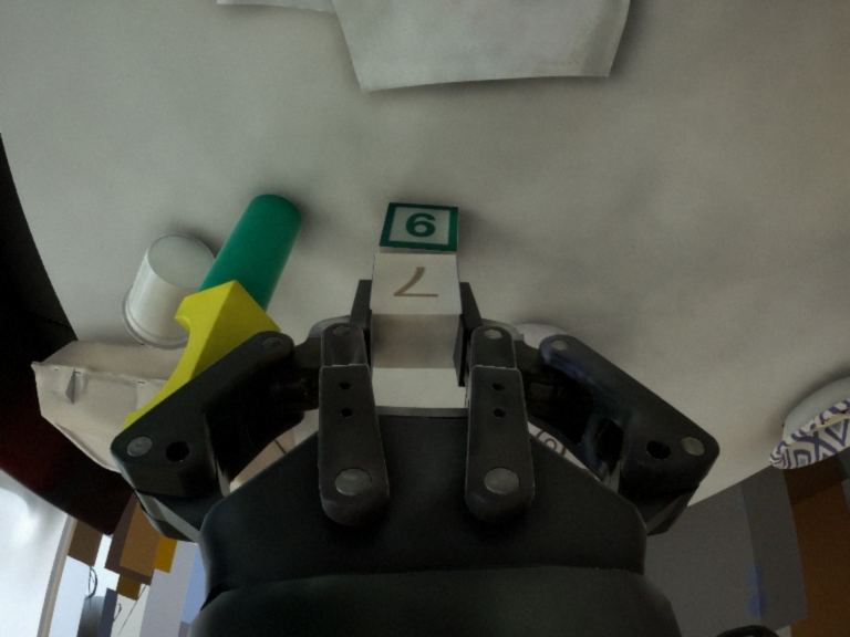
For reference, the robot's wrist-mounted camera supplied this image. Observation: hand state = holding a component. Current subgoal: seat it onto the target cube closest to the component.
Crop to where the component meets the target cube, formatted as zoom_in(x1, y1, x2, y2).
zoom_in(310, 180, 490, 360)
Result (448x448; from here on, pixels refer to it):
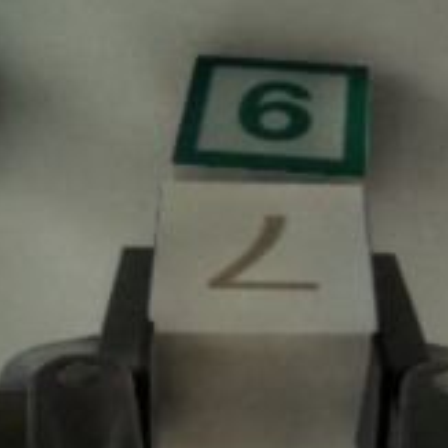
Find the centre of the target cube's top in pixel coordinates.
[265, 241]
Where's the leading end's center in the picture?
[260, 255]
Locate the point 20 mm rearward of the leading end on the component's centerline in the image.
[260, 351]
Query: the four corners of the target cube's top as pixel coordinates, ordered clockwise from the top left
[167, 162], [367, 177], [352, 311], [176, 298]
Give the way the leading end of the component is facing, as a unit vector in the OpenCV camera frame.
[-0.02, -0.74, 0.67]
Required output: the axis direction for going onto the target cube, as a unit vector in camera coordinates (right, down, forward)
[0.08, -0.76, 0.65]
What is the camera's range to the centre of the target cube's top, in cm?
17.5 cm
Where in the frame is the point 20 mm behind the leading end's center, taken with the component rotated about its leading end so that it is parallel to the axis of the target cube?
[248, 353]
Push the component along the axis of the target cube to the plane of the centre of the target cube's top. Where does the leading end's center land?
[264, 230]
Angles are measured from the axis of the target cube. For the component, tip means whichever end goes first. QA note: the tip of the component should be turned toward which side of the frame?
Right
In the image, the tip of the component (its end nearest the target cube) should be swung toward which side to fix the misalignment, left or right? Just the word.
right
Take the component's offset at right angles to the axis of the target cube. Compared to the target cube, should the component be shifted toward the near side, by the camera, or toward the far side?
Toward the far side, 2.4 mm.
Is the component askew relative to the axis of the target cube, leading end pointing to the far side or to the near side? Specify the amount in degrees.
far side, 2°
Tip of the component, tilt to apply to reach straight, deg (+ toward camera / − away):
2°
